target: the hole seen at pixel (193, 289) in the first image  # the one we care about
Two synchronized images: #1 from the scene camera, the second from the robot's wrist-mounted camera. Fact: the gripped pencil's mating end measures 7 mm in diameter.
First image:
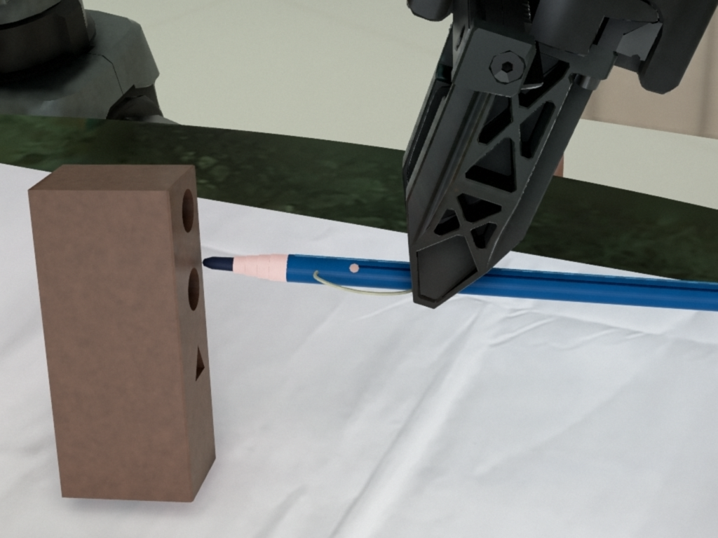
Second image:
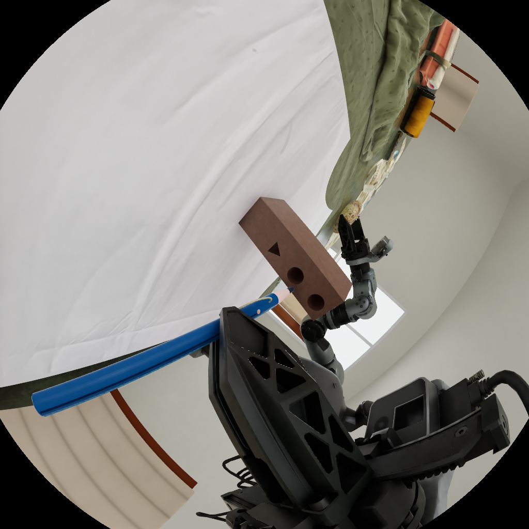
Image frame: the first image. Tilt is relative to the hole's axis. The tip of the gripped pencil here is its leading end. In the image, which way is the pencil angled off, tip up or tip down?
Tip up
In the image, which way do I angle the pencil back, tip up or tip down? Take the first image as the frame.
Tip down
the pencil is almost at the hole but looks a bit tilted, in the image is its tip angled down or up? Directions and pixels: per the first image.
its tip is angled up.
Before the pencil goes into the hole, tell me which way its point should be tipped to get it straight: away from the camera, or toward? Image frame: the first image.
Away
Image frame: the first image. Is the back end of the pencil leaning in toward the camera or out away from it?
away
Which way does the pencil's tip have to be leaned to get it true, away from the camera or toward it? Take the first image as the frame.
Away
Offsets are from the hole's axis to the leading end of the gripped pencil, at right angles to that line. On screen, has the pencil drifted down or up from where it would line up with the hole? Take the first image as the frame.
Up
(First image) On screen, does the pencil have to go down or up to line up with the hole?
Down
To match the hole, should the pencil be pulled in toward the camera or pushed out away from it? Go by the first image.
Pulled in
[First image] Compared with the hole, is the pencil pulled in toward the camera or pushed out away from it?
Pushed out
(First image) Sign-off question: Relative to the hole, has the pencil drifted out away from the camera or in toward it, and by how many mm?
Out away from the camera, 4 mm
